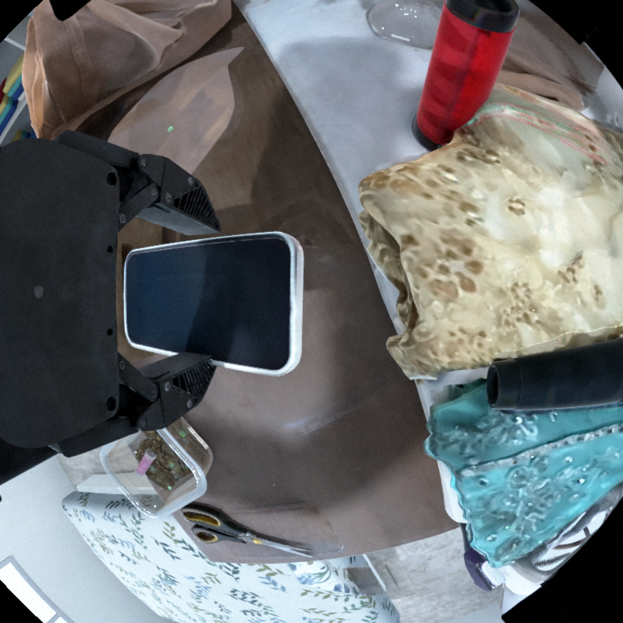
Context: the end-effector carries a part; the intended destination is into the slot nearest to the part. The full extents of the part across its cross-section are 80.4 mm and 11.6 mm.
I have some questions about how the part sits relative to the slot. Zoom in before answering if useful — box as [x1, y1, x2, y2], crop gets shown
[110, 110, 430, 430]
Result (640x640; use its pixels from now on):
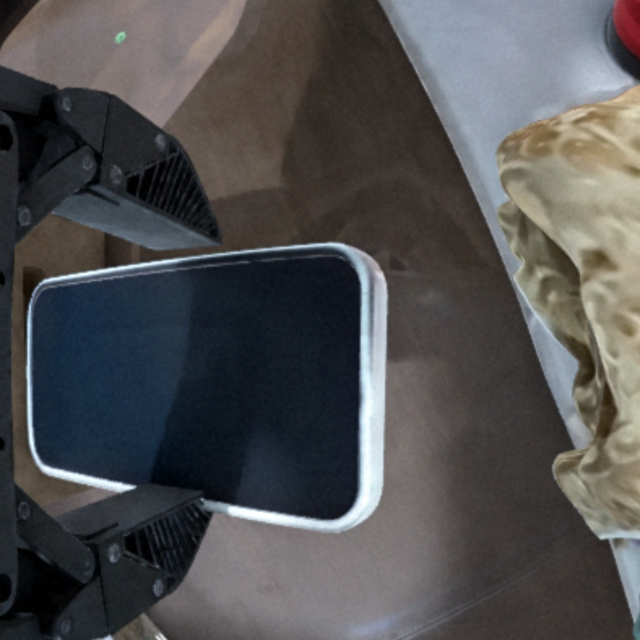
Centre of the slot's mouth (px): [37, 359]
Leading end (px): [36, 376]
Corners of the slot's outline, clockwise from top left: [22, 265], [45, 268], [58, 450], [36, 455]
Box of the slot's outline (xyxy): [22, 265, 58, 455]
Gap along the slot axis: 6.3 mm
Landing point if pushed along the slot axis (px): [26, 378]

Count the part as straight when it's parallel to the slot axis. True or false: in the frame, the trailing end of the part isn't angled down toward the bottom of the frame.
False

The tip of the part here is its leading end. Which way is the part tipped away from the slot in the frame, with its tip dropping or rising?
rising

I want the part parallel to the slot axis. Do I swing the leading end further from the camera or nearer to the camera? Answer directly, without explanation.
Nearer

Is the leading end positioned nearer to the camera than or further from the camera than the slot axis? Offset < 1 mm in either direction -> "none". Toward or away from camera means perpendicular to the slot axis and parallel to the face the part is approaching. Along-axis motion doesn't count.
Nearer
